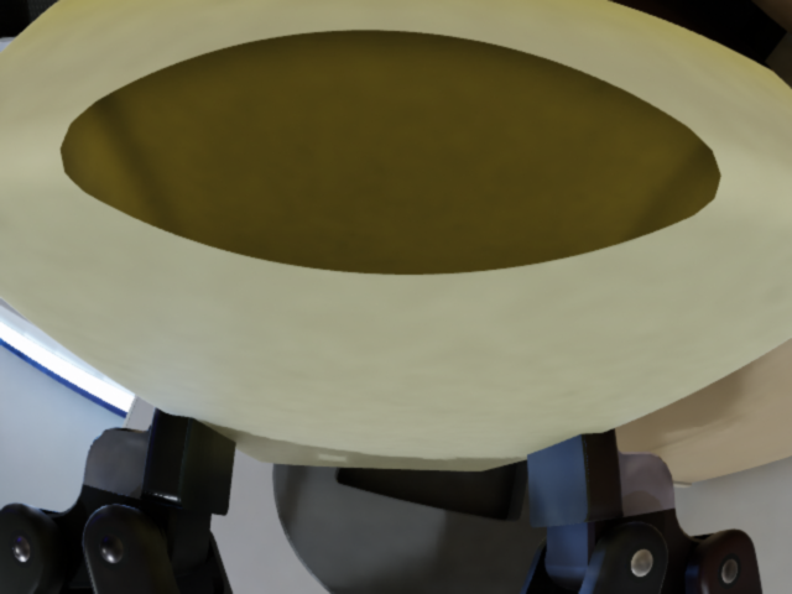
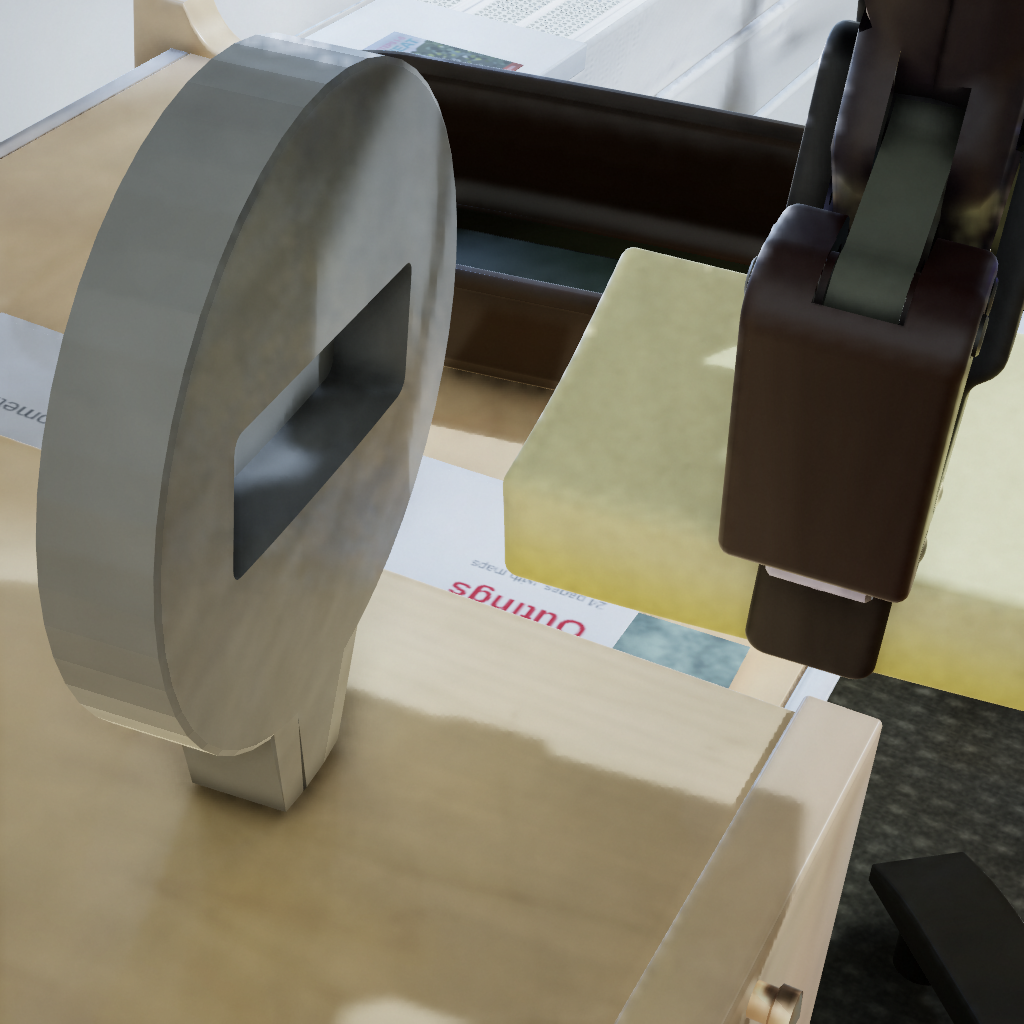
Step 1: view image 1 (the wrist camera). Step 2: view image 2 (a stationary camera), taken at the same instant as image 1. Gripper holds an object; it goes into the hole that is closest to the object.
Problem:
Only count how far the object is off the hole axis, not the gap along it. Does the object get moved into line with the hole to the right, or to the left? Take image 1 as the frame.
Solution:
right
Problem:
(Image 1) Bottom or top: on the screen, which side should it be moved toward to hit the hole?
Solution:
bottom
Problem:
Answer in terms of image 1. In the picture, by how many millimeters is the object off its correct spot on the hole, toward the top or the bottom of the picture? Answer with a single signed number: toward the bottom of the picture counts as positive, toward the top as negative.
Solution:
-8 mm
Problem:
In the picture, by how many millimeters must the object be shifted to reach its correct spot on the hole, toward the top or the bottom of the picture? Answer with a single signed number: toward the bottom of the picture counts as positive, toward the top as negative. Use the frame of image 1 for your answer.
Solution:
+8 mm
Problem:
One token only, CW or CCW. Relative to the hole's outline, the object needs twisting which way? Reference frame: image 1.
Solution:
CW
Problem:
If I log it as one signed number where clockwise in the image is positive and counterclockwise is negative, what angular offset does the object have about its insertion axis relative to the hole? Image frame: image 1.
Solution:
-13°
